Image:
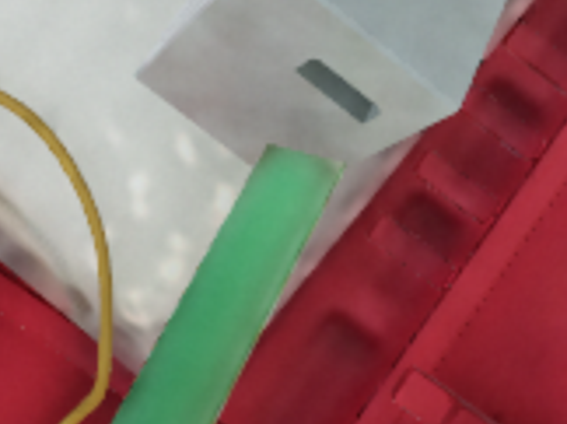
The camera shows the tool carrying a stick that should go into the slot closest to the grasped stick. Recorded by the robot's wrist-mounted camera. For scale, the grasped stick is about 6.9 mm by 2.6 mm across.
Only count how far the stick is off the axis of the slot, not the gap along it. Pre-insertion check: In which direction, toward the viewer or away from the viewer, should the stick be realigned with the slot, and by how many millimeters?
Toward the viewer, 6.0 mm
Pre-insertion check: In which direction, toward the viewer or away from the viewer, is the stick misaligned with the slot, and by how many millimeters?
Away from the viewer, 6.0 mm
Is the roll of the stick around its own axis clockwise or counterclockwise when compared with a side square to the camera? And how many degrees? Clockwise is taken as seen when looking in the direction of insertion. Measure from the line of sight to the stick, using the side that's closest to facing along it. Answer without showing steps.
6.0 degrees counterclockwise
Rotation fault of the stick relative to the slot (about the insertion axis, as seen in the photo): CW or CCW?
CCW
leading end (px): (313, 152)
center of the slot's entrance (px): (339, 90)
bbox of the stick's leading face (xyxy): [280, 133, 346, 173]
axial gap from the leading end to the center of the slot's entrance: 2.9 mm
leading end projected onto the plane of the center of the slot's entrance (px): (326, 127)
